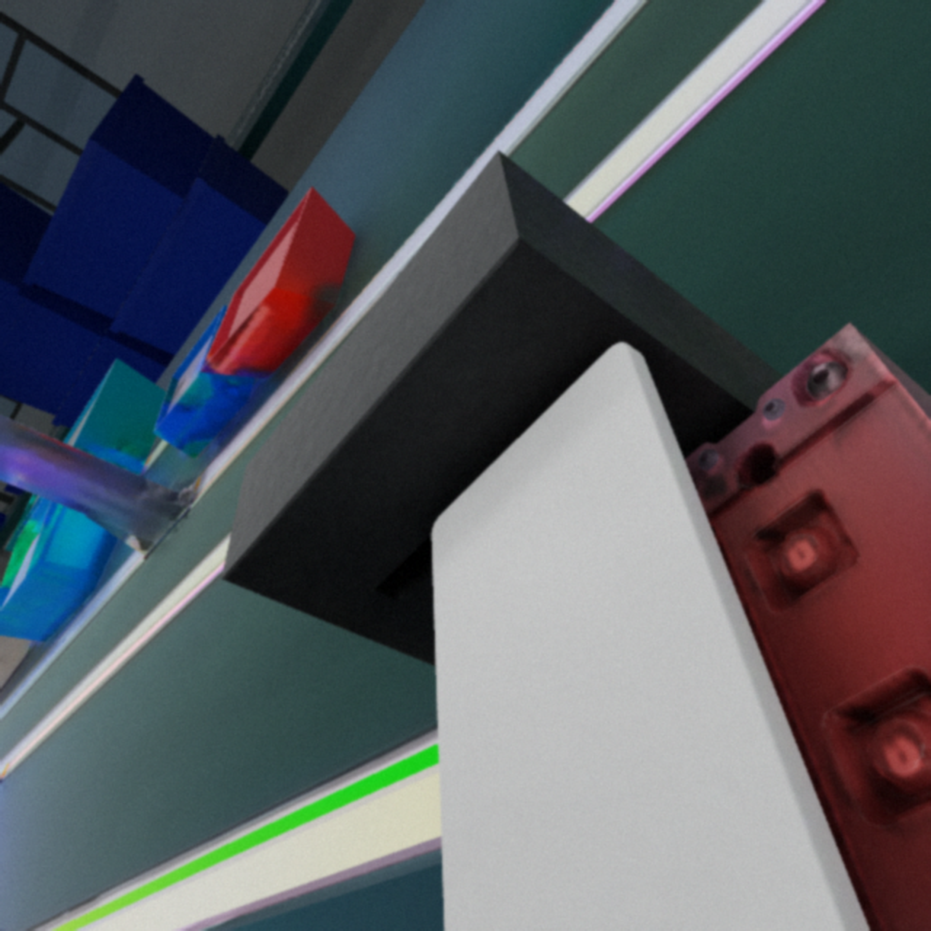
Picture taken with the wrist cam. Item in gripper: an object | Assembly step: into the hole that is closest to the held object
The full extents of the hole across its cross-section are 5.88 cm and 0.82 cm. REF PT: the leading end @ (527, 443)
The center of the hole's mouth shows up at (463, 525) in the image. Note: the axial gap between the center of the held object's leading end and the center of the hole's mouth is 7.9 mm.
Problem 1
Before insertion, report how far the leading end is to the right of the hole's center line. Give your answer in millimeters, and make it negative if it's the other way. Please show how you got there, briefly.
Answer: Leading end at (527, 443), hole at (463, 525)
Gap along the axis ≈ 7.9 mm
Pushed straight in, it lands at (523, 417)
Its miss has a component of 71.6 px right
Scale that way ≈ 4.78 px/mm
Offset = 71.6 / 4.78 = 15.0 mm
So: +15.0

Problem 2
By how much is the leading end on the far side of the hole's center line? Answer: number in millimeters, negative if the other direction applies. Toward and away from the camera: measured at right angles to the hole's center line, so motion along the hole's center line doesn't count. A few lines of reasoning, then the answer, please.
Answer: Leading end at (527, 443), hole at (463, 525)
Gap along the axis ≈ 7.9 mm
Pushed straight in, it lands at (523, 417)
Its miss has a component of 100.5 px to the near side
Scale that way ≈ 3.53 px/mm
Offset = 100.5 / 3.53 = 28.5 mm
So: -28.5

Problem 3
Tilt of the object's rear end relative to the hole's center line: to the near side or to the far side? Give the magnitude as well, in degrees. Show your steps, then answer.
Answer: Leading end at (527, 443)
50 mm back along its center line: (566, 663)
If it were straight, that would be at (566, 664)
The difference has a component of 1.3 px to the near side
At about 4.03 px/mm, that's 1.3 / 4.03 = 0.3 mm
Its rear end leans asin(0.3 / 50) = 0° that way
So: 0 deg
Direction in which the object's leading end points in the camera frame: [-0.05, -0.66, 0.75]
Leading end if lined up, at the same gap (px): (465, 552)
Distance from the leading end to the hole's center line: 32.2 mm
